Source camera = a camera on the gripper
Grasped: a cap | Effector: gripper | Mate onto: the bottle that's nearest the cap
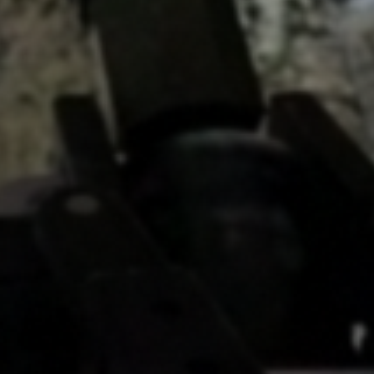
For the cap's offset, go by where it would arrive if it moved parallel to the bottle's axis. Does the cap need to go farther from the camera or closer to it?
Farther from the camera, by 3 mm.

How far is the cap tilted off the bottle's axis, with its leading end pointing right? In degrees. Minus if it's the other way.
1

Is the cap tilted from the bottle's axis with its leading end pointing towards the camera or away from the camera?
Away

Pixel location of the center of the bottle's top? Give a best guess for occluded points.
(188, 132)

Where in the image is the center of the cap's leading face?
(202, 190)

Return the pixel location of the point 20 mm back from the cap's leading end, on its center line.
(228, 308)

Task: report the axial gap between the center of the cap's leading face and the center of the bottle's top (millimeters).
11 mm

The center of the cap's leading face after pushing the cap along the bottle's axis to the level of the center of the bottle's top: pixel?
(186, 126)

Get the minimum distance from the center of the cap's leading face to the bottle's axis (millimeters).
3 mm
